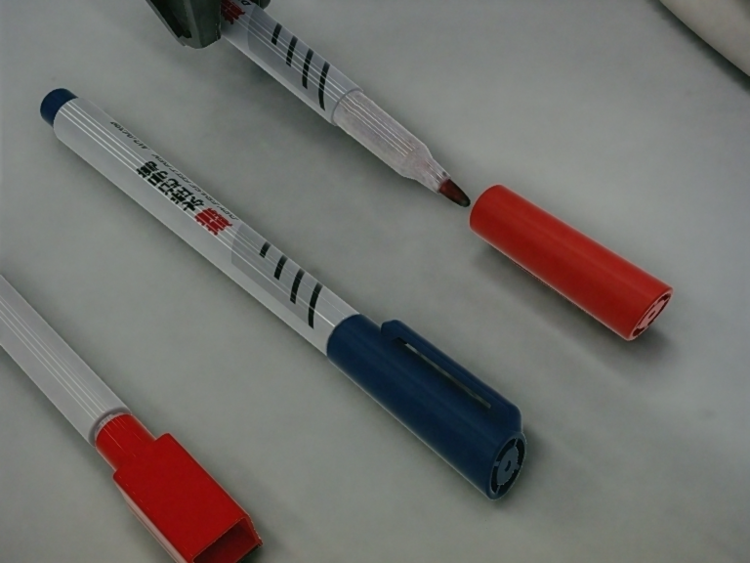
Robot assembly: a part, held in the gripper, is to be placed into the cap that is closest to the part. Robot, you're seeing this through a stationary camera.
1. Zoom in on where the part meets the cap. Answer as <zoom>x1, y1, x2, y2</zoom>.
<zoom>350, 100, 560, 310</zoom>
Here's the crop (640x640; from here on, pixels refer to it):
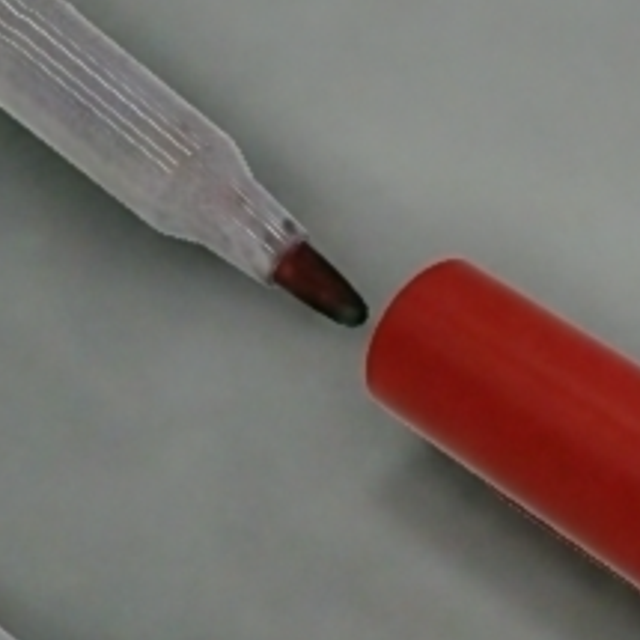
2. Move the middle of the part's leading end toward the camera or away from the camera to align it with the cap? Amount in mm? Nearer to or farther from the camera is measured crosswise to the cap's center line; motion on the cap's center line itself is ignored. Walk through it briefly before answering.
Leading end at (364, 321), cap at (421, 331)
Gap along the axis ≈ 9.3 mm
Pushed straight in, it lands at (463, 386)
Its miss has a component of 64.9 px away from the camera
Scale that way ≈ 7.79 px/mm
Offset = 64.9 / 7.79 = 8.3 mm
Answer: Toward, 8.3 mm
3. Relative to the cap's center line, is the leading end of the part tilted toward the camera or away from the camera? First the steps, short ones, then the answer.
Leading end at (364, 321)
30 mm back along its center line: (55, 72)
If it were straight, that would be at (68, 128)
The difference has a component of 49.7 px toward the camera
At about 8.56 px/mm, that's 49.7 / 8.56 = 5.8 mm
Its tail end leans asin(5.8 / 30) = 11° that way, so its leading end points away from the camera
Answer: Away
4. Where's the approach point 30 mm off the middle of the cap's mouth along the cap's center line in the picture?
(108, 129)
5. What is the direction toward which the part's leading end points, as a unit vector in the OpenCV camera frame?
[0.70, 0.61, -0.37]
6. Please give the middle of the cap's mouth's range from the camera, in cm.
24.2 cm
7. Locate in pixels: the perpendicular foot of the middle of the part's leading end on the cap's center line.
(320, 266)
